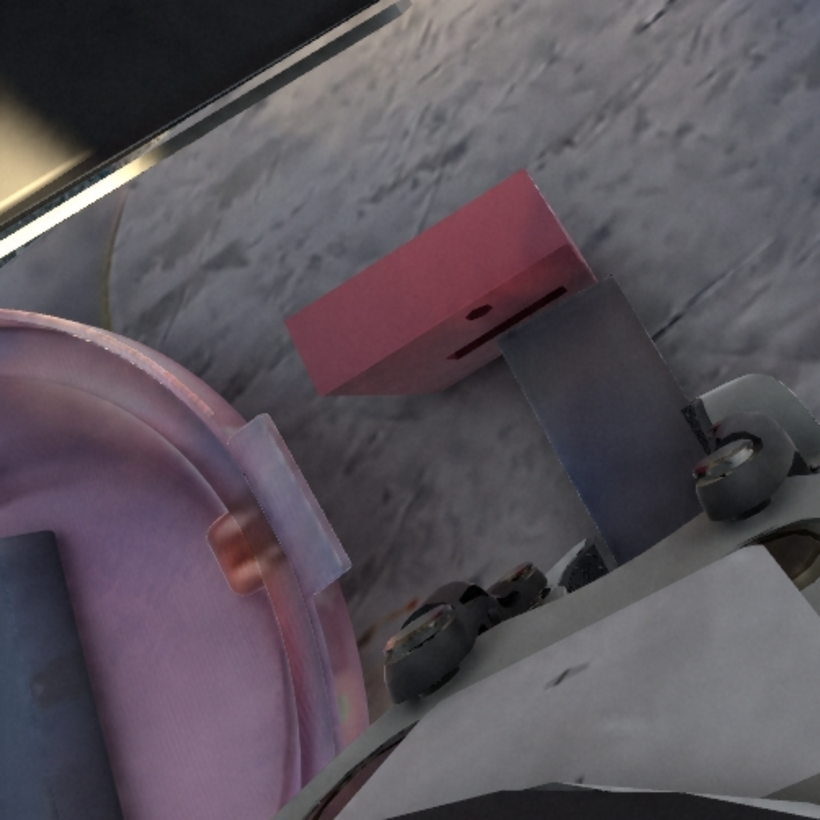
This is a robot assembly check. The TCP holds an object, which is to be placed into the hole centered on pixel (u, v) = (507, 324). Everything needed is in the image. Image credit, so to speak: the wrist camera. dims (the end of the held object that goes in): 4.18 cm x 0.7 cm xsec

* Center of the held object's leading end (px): [554, 306]
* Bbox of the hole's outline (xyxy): [444, 285, 568, 360]
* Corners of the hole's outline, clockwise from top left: [444, 358], [562, 285], [568, 291], [457, 360]
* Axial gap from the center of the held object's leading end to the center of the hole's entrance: 3.1 mm
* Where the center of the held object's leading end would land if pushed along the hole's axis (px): [549, 298]
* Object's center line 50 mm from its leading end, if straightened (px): [636, 446]
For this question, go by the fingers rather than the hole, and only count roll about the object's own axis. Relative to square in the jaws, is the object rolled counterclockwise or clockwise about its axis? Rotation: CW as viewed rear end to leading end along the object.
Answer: Clockwise
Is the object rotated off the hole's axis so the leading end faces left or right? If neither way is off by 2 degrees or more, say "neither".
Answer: neither
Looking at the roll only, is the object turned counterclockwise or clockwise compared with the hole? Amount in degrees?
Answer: Clockwise, 2 degrees
